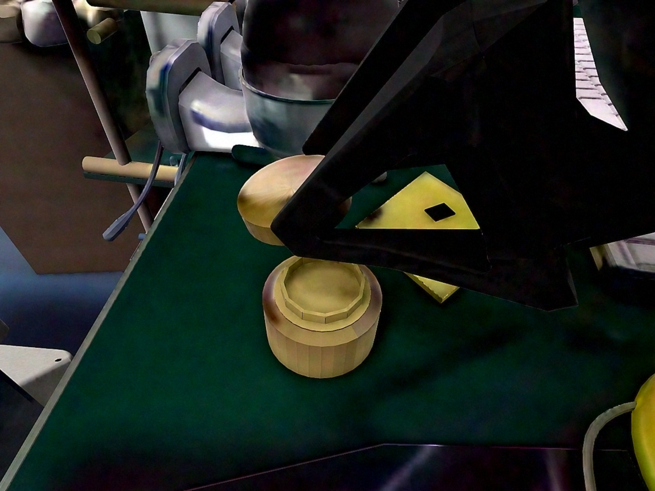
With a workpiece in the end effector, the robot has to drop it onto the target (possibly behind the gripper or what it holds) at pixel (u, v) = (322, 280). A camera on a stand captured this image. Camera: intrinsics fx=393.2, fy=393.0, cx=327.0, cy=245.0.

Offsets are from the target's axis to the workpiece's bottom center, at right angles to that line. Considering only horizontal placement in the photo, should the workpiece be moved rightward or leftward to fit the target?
It should be moved rightward.
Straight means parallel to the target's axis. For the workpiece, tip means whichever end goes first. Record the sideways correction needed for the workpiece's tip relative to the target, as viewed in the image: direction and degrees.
Left, 14°
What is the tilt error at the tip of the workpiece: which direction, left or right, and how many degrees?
Right, 14°
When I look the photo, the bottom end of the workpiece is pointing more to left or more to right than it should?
right
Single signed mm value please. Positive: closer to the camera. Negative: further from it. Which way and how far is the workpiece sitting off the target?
-10
